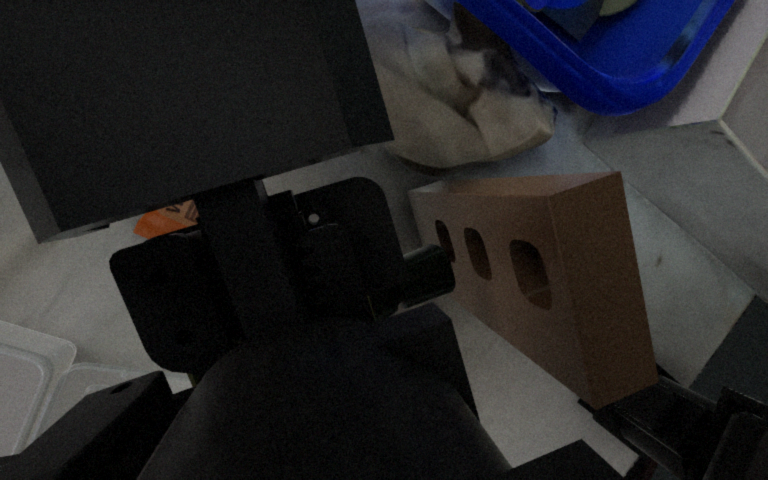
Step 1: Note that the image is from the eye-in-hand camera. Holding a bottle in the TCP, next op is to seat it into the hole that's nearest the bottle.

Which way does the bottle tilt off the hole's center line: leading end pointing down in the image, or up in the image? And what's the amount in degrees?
1° up

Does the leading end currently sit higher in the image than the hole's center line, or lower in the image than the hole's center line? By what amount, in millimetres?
0.4 mm lower

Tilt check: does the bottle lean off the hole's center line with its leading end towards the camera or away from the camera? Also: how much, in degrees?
7° away

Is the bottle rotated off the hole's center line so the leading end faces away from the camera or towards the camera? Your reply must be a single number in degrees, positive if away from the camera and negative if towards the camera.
+7

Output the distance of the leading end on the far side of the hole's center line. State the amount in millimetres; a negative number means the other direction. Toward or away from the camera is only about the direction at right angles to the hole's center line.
-1.7

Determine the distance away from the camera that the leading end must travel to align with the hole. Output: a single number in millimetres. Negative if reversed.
+1.7
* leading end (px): [443, 266]
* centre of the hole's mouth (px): [477, 253]
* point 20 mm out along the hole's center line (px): [438, 267]
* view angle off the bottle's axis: 68°
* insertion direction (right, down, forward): [0.94, -0.32, 0.14]
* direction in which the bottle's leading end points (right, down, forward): [0.91, -0.31, 0.26]
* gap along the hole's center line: 17.8 mm
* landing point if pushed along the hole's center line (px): [478, 254]
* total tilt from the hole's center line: 7°
